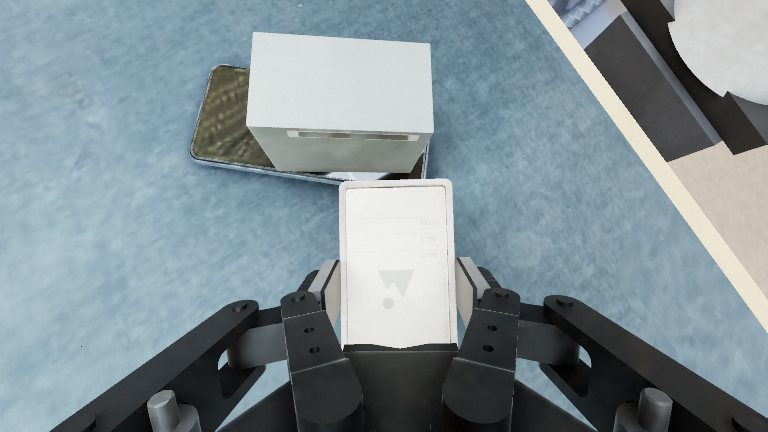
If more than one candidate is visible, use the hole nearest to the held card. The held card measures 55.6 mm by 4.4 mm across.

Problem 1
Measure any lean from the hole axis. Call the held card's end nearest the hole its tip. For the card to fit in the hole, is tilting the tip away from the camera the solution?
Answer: Yes

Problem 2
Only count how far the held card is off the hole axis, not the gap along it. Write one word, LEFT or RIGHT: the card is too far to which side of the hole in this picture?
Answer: RIGHT
